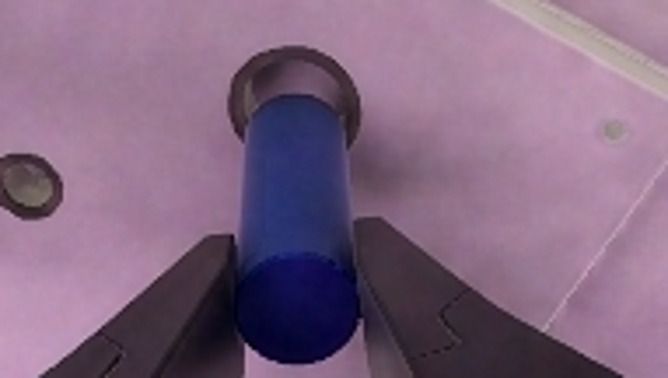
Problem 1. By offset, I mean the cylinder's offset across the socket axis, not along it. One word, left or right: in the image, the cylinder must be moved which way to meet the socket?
left
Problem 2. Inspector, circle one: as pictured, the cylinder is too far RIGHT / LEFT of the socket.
Right
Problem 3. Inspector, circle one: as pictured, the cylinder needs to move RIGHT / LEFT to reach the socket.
Left
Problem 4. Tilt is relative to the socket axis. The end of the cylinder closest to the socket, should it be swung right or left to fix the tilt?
It should be swung right.
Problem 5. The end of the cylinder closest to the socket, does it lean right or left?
It leans left.
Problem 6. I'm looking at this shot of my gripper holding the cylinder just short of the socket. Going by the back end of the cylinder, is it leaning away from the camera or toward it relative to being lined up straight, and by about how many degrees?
Toward the camera, 7°
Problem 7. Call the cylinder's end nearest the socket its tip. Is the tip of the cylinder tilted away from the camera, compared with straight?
Yes
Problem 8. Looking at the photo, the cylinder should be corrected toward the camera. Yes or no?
Yes
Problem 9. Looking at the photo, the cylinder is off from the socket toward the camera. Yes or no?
No
